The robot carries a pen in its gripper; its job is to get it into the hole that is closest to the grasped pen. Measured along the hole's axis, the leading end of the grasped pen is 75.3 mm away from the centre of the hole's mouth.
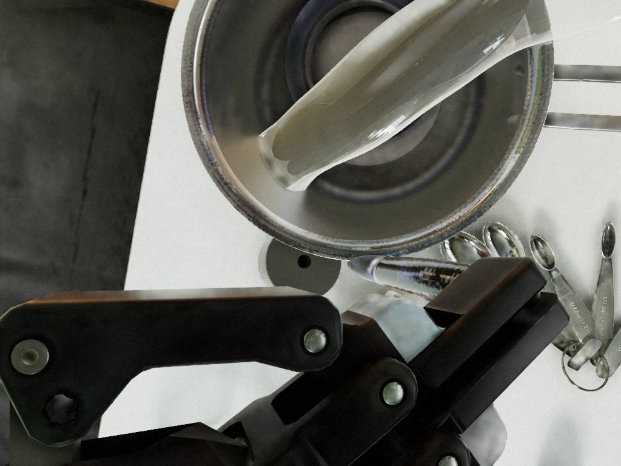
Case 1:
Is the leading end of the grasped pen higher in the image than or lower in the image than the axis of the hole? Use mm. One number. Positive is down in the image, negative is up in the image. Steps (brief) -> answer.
Leading end at (350, 263), hole at (304, 261)
Gap along the axis ≈ 75.3 mm
Pushed straight in, it lands at (312, 266)
Its miss has a component of 5.2 px down in the image
Scale that way ≈ 1.55 px/mm
Offset = 5.2 / 1.55 = 3.4 mm
So: 3.4
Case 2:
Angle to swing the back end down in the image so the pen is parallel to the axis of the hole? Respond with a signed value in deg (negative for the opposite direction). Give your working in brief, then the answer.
Leading end at (350, 263)
50 mm back along its center line: (386, 270)
If it were straight, that would be at (390, 261)
The difference has a component of 9.6 px down in the image
At about 2.49 px/mm, that's 9.6 / 2.49 = 3.9 mm
Its back end leans asin(3.9 / 50) = 4° that way, so its leading end points up in the image
So: -4
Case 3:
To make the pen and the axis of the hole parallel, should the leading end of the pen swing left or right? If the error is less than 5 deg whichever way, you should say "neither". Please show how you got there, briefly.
Leading end at (350, 263)
50 mm back along its center line: (386, 270)
If it were straight, that would be at (390, 261)
The difference has a component of 3.5 px left
At about 2.31 px/mm, that's 3.5 / 2.31 = 1.5 mm
Its back end leans asin(1.5 / 50) = 2° that way, so its leading end points right
So: neither
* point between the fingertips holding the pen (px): (524, 284)
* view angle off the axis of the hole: 14 deg
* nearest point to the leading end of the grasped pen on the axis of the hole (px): (339, 257)
